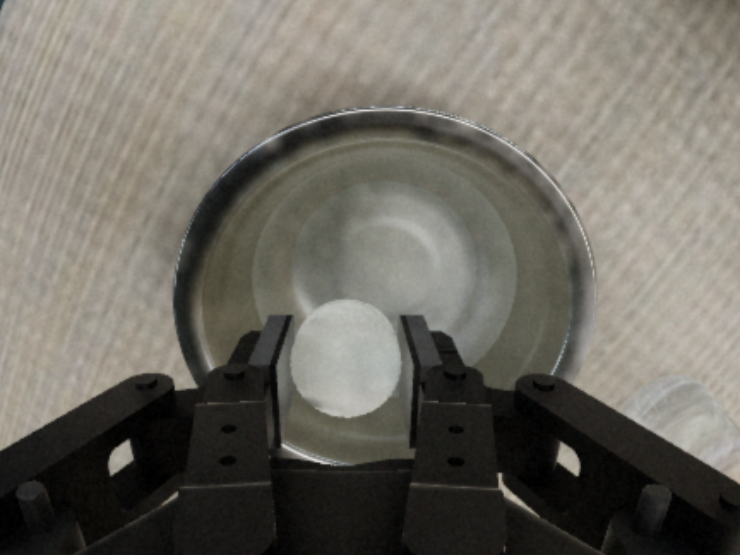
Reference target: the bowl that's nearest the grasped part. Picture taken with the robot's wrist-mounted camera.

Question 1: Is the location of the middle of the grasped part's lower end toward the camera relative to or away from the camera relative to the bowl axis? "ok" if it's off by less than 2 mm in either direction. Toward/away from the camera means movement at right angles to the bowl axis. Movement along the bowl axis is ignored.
ok
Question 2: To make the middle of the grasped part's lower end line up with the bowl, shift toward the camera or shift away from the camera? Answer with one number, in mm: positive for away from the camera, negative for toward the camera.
-1
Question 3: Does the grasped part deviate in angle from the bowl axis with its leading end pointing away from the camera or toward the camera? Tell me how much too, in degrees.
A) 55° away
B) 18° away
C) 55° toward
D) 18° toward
B
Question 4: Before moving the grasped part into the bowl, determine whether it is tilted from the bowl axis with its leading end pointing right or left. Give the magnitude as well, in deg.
Left, 1°
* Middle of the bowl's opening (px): (387, 331)
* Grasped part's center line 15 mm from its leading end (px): (345, 364)
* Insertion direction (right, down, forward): [0.04, -0.42, 0.91]
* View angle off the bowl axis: 29°
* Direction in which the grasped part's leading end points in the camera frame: [0.02, -0.11, 0.99]
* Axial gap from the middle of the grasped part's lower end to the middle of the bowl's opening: 10 mm
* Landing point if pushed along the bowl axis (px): (347, 334)
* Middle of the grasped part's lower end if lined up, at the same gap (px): (387, 349)
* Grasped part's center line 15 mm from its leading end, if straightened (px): (344, 380)
